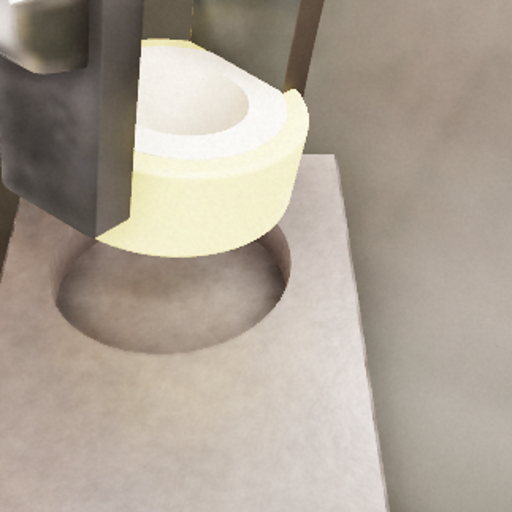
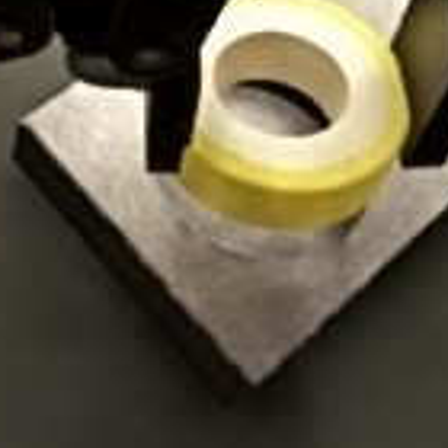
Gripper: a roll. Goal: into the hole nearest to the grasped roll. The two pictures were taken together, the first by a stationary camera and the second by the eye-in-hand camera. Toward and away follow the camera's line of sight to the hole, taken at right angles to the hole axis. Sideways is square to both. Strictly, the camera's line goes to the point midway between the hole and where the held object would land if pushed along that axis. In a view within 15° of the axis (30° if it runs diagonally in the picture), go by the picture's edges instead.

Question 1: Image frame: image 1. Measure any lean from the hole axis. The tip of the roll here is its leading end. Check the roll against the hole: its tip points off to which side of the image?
Left
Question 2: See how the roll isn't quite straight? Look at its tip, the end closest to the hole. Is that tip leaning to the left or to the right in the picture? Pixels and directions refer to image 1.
Left
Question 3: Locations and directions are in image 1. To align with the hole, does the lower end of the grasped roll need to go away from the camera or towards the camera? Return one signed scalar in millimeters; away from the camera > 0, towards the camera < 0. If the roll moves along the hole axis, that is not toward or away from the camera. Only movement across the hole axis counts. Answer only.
-4
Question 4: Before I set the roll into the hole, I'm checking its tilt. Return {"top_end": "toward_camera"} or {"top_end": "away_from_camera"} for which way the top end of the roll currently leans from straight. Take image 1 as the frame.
{"top_end": "away_from_camera"}
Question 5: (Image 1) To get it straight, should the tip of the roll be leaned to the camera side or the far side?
Lean it 3.1° to the far side.
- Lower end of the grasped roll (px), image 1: (169, 180)
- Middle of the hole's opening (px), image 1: (170, 261)
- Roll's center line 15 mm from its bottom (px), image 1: (179, 106)
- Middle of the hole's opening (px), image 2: (258, 155)
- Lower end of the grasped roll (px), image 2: (269, 129)
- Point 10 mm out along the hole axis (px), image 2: (274, 131)
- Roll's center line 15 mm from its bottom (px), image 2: (283, 82)
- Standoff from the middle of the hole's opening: 16 mm
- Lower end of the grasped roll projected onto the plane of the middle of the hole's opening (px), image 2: (244, 167)
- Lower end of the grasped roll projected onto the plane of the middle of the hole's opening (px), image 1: (171, 244)
